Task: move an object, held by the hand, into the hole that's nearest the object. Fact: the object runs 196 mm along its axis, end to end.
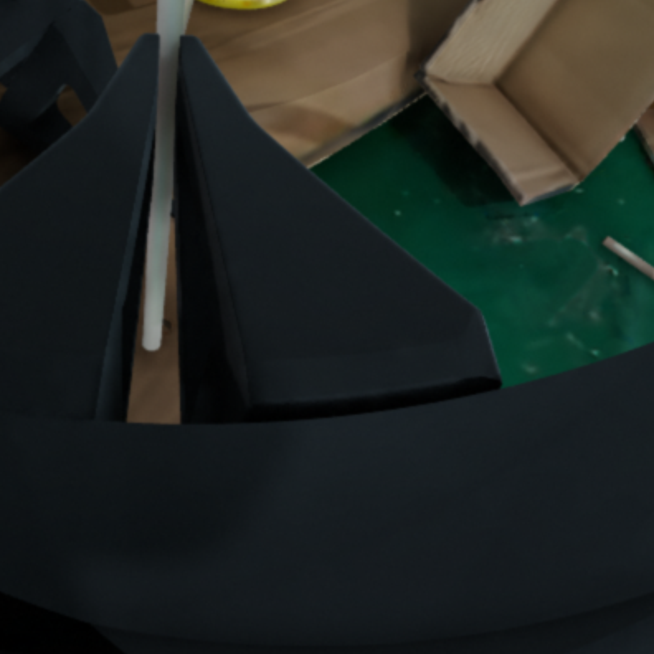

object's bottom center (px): (151, 344)
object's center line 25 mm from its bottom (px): (154, 296)
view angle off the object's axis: 30 degrees
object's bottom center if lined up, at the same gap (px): (164, 321)
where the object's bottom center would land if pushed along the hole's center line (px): (149, 349)
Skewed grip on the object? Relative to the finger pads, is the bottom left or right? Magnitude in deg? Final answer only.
0 degrees
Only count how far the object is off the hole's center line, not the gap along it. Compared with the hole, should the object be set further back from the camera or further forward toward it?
Further back
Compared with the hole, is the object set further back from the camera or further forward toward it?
Further forward
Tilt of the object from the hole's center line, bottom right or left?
right
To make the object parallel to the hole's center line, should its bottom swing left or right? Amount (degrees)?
8 degrees left
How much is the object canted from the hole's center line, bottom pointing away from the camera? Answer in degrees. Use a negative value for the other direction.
-4
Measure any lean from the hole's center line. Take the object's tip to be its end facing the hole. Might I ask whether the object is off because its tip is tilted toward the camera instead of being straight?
Yes
